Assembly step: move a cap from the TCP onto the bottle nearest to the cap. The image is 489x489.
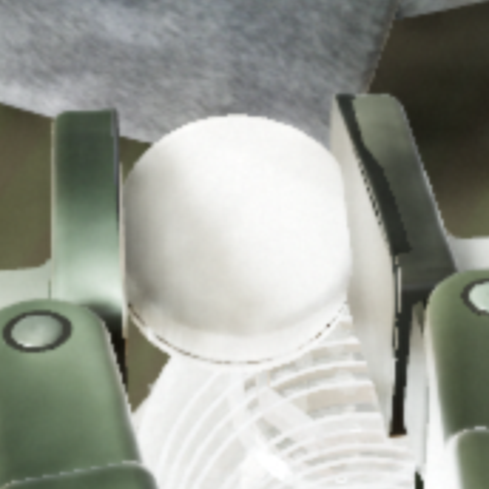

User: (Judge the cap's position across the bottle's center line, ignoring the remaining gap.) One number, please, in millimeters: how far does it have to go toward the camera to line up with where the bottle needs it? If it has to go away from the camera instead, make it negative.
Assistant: +11.0 mm
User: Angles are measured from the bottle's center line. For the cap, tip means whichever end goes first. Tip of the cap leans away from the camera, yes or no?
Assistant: Yes
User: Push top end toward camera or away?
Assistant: away
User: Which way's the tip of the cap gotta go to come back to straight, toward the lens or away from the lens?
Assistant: Toward
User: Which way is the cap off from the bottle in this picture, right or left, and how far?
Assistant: Left, 10.8 mm
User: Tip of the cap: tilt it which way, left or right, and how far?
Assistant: 7° to the right
